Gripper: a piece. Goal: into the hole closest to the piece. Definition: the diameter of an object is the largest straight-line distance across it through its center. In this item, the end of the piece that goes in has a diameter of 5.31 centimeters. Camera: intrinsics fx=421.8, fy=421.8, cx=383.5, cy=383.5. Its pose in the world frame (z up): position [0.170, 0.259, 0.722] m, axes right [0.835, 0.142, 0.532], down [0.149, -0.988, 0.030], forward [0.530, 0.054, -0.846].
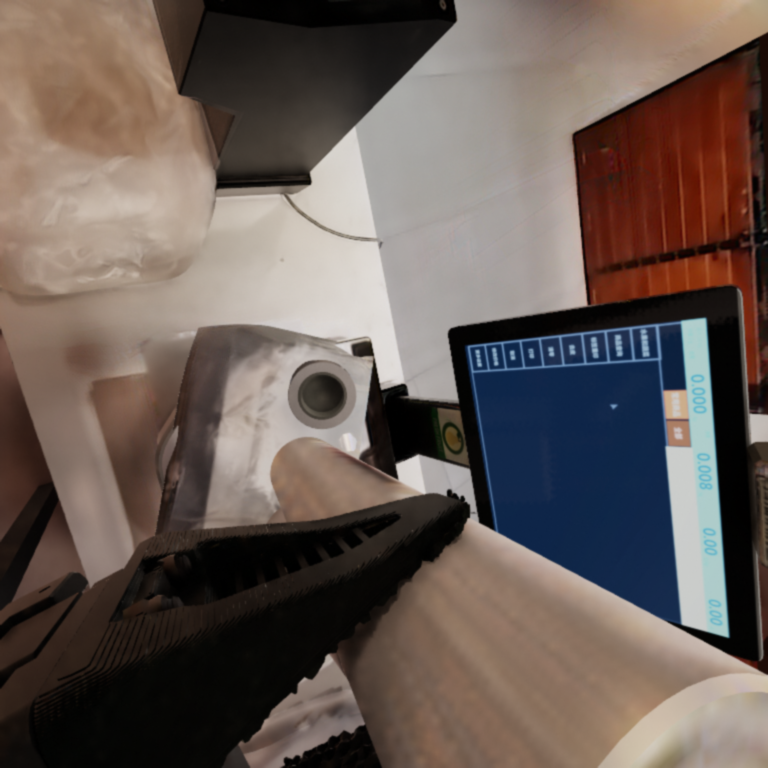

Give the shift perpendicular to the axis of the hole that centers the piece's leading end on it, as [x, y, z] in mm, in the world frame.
[7.5, 24.1, 7.3]
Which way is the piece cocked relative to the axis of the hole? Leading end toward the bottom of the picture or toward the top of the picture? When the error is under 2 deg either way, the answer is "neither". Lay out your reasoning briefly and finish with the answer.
Leading end at (305, 470)
50 mm back along its center line: (317, 483)
If it were straight, that would be at (302, 495)
The difference has a component of 10.5 px toward the top of the picture
At about 1.46 px/mm, that's 10.5 / 1.46 = 7.2 mm
Its rear end leans asin(7.2 / 50) = 8° that way, so its leading end points toward the bottom of the picture
So: down
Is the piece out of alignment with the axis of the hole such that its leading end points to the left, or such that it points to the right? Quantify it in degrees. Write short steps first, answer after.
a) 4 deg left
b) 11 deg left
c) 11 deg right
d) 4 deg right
Leading end at (305, 470)
50 mm back along its center line: (317, 483)
If it were straight, that would be at (302, 495)
The difference has a component of 14.7 px to the right
At about 1.54 px/mm, that's 14.7 / 1.54 = 9.5 mm
Its rear end leans asin(9.5 / 50) = 11° that way, so its leading end points to the left
So: b
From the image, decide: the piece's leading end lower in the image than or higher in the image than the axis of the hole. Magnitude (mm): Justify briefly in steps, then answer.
Leading end at (305, 470), hole at (322, 396)
Gap along the axis ≈ 228.9 mm
Pushed straight in, it lands at (312, 413)
Its miss has a component of 16.9 px toward the bottom of the picture
Scale that way ≈ 0.76 px/mm
Offset = 16.9 / 0.76 = 22.2 mm
So: lower, 22.2 mm
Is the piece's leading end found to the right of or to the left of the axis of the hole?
left
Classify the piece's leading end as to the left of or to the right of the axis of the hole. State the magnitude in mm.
left, 13.7 mm
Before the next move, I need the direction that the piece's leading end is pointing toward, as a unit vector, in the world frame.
[0.23, -0.02, -0.97]
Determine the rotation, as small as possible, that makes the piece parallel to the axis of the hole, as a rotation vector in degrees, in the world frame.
[10, -9, 3]
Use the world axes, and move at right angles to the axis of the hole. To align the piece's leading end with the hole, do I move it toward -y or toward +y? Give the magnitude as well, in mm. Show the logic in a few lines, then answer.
Move to the right ≈ 13.7 mm, along [0.90, 0.17, 0.40]
Move toward the bottom of the picture ≈ -22.4 mm, along [0.22, -0.97, -0.08]
y: 13.7 × 0.17 + -22.4 × -0.97 = 24.1 mm
So: +y, 24.1 mm
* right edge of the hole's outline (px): (344, 395)
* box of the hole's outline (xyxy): [300, 374, 344, 417]
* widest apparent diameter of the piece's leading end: 71 px
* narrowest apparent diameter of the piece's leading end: 65 px
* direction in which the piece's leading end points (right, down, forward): [-0.33, 0.02, 0.94]
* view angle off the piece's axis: 13 deg
